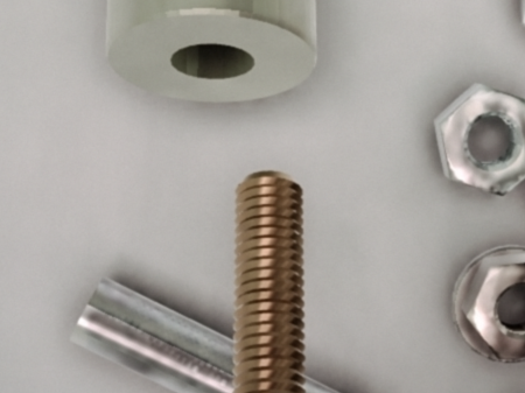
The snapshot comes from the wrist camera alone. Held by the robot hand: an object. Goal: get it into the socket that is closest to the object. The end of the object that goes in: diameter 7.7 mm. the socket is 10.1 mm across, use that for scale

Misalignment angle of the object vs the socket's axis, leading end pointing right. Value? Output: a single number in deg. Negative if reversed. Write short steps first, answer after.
Leading end at (269, 183)
20 mm back along its center line: (269, 348)
If it were straight, that would be at (270, 355)
The difference has a component of 2.2 px left
At about 9.26 px/mm, that's 2.2 / 9.26 = 0.2 mm
Its tail end leans asin(0.2 / 20) = 1° that way, so its leading end points right
Final answer: 1

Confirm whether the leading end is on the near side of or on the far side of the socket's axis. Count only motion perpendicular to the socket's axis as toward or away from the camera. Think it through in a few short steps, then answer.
Leading end at (269, 183), socket at (212, 62)
Gap along the axis ≈ 16.7 mm
Pushed straight in, it lands at (267, 51)
Its miss has a component of 11.9 px to the near side
Scale that way ≈ 3.58 px/mm
Offset = 11.9 / 3.58 = 3.3 mm
Final answer: Near side

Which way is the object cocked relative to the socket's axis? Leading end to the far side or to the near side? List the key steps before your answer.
If it were straight, the object would be seen about 71° from end-on
It's seen about 62° from end-on
Its tail end leans 71 - 62 = 9° to the near side, so its leading end points to the far side
Final answer: Far side

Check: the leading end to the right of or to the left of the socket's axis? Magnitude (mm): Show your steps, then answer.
Leading end at (269, 183), socket at (212, 62)
Gap along the axis ≈ 16.7 mm
Pushed straight in, it lands at (267, 51)
Its miss has a component of 55.0 px right
Scale that way ≈ 8.39 px/mm
Offset = 55.0 / 8.39 = 6.6 mm
Final answer: 6.6 mm right
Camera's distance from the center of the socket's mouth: 13.9 cm
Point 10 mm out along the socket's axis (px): (212, 139)
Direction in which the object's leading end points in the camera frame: [-0.05, -0.90, 0.43]
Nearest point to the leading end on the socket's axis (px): (212, 192)
